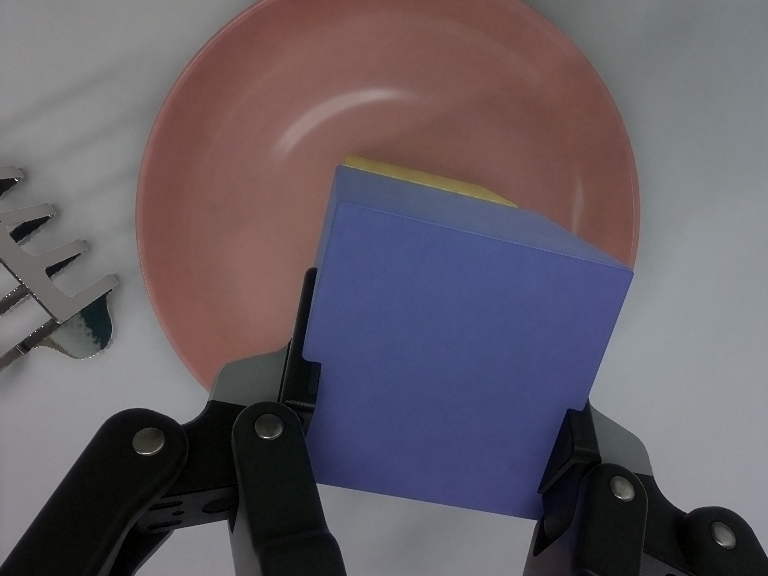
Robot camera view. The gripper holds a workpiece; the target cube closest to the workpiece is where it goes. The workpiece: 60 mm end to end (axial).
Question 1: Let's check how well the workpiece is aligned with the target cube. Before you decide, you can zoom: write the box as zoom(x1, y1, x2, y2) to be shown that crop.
zoom(160, 70, 560, 470)
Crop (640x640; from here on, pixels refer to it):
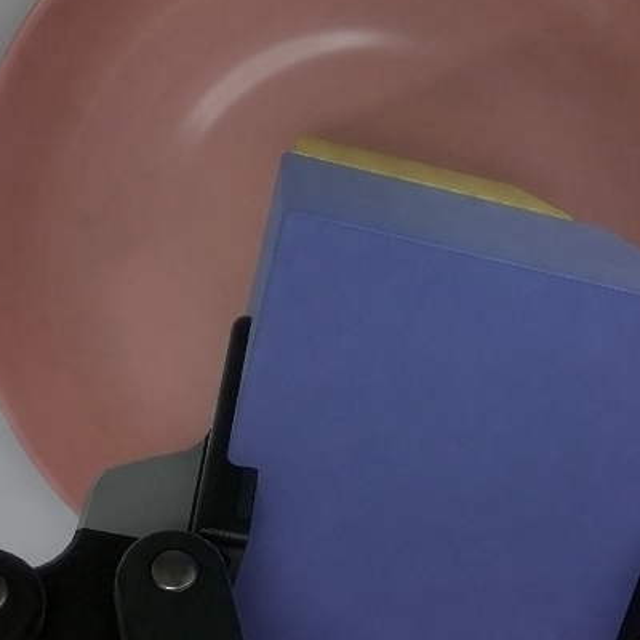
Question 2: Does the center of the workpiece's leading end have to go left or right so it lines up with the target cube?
Right
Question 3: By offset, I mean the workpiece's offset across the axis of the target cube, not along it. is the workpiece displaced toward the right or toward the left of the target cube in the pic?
toward the left
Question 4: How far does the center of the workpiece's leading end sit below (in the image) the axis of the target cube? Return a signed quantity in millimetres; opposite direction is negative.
-2.6
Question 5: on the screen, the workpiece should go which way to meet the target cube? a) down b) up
a
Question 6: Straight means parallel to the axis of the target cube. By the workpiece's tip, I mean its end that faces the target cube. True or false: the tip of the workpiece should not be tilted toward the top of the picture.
True
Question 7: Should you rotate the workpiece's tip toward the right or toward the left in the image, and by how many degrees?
Toward the right, 2°
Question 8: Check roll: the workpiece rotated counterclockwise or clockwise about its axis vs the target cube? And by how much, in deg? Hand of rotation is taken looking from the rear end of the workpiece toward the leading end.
Clockwise, 1 deg
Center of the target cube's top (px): [400, 326]
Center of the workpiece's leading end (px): [406, 348]
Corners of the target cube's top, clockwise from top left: [291, 149], [577, 217], [499, 486], [229, 431]
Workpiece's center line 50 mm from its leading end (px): [451, 459]
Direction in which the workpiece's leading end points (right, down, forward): [-0.07, -0.30, 0.95]
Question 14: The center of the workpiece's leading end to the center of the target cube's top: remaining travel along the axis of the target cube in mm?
Can't tell exactly from nearly end-on: roughly 13 to 35 mm. A look from the side would settle it.
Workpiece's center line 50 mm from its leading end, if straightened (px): [441, 446]
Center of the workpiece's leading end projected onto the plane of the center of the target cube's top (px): [394, 314]
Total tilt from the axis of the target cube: 3 deg
